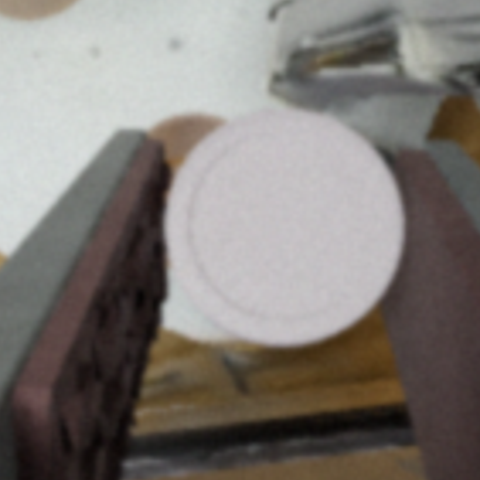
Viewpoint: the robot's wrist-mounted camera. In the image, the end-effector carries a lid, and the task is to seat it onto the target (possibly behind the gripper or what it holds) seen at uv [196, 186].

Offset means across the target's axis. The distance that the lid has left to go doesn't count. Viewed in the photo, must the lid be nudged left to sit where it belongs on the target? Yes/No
Yes
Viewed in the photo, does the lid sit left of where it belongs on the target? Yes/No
No
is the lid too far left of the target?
no
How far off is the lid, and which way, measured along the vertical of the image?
9.6 mm toward the bottom
